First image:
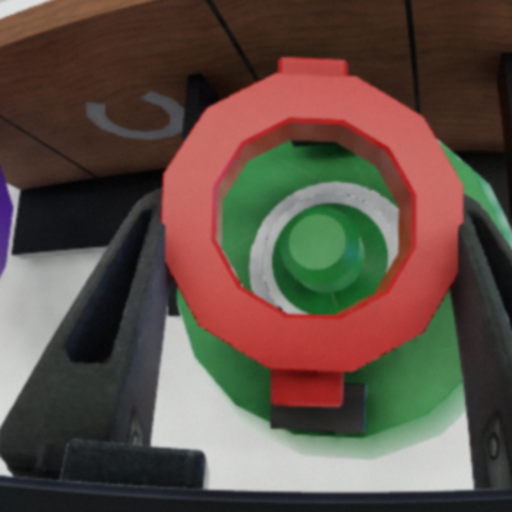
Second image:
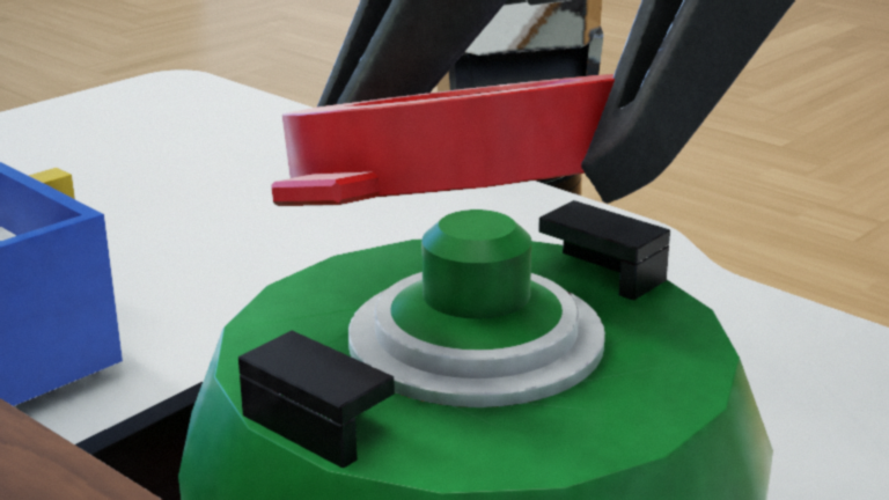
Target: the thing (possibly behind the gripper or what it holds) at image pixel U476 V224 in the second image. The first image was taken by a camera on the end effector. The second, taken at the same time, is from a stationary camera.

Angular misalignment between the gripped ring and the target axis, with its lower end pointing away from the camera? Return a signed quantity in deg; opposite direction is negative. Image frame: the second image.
-16
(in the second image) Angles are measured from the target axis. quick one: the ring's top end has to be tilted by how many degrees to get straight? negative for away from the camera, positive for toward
+16°
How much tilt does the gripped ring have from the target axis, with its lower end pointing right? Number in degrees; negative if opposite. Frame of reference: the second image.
+7
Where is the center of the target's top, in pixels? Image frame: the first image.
[317, 241]
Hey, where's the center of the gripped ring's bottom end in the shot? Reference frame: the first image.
[310, 226]
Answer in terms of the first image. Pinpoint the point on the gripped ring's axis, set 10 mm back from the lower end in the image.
[314, 218]
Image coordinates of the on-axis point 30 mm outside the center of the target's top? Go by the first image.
[287, 199]
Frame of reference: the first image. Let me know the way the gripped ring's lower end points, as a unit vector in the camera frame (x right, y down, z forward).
[0.04, -0.08, 1.00]
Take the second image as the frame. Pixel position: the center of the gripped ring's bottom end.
[472, 171]
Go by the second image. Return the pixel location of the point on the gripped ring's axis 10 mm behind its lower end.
[465, 115]
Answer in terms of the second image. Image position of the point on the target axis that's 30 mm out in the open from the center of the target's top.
[477, 63]
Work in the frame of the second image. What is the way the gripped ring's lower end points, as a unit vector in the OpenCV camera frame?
[0.11, 0.98, 0.14]
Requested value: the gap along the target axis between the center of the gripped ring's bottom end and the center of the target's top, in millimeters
10 mm
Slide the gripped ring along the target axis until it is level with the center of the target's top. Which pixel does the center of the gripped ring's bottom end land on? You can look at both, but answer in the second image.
[471, 224]
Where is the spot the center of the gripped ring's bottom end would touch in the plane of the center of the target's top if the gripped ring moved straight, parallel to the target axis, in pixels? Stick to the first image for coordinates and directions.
[319, 238]
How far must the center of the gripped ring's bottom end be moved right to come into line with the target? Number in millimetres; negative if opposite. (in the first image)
-1
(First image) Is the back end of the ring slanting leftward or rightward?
It slants rightward.
